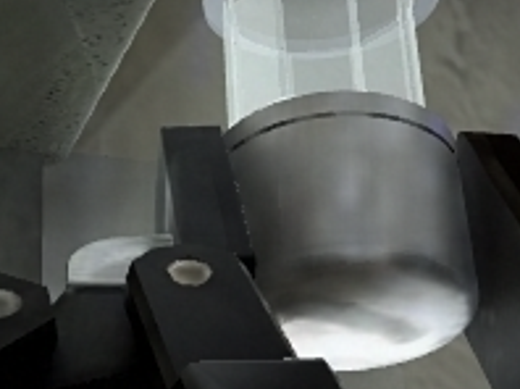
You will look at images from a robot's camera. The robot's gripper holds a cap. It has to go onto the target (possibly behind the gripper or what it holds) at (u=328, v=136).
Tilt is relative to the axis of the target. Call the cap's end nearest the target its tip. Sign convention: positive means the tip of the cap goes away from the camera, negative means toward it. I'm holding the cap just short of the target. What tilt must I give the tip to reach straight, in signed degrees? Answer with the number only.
-7
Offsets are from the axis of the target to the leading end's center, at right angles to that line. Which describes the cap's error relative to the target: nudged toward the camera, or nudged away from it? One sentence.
It's nudged toward the camera.
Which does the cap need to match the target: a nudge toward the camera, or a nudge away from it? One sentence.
It needs a nudge away from the camera.
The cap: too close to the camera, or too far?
Too close
